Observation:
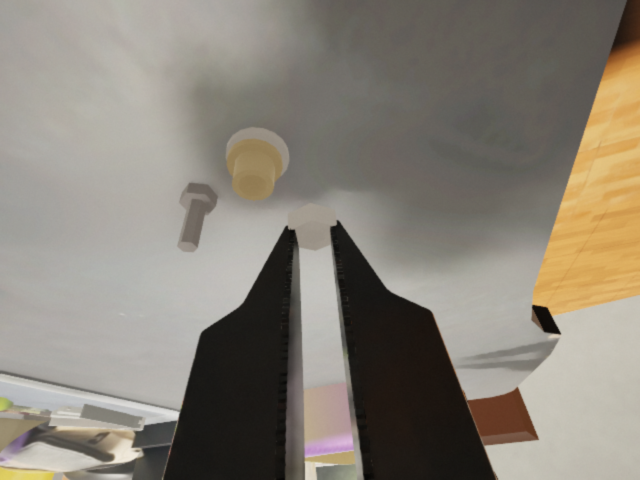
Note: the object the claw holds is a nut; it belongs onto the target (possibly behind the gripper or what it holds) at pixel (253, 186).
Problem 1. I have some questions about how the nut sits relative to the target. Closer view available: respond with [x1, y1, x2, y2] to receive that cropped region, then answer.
[190, 90, 430, 330]
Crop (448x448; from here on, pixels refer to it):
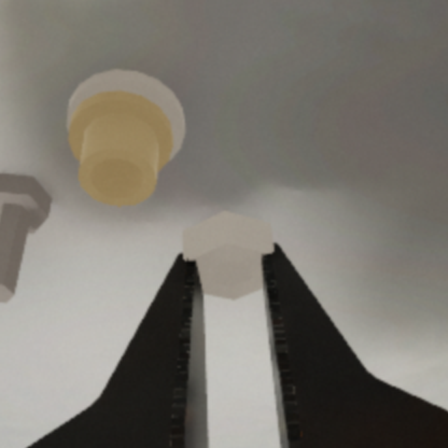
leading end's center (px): (228, 242)
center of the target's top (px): (117, 179)
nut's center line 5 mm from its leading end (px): (230, 273)
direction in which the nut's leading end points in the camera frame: [-0.07, -0.84, 0.54]
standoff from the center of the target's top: 6 mm
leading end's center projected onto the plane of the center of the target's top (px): (226, 208)
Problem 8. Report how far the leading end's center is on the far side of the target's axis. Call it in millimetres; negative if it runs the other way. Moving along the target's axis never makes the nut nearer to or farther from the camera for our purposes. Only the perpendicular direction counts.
5
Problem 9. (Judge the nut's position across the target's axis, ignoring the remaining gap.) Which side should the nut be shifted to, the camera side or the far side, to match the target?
The camera side, 5 mm.
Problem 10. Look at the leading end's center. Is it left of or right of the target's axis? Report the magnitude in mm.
right, 14 mm
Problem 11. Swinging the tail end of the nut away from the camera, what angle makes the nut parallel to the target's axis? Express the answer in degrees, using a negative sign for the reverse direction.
-4
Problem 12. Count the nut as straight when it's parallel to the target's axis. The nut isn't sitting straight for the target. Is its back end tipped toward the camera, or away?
Away
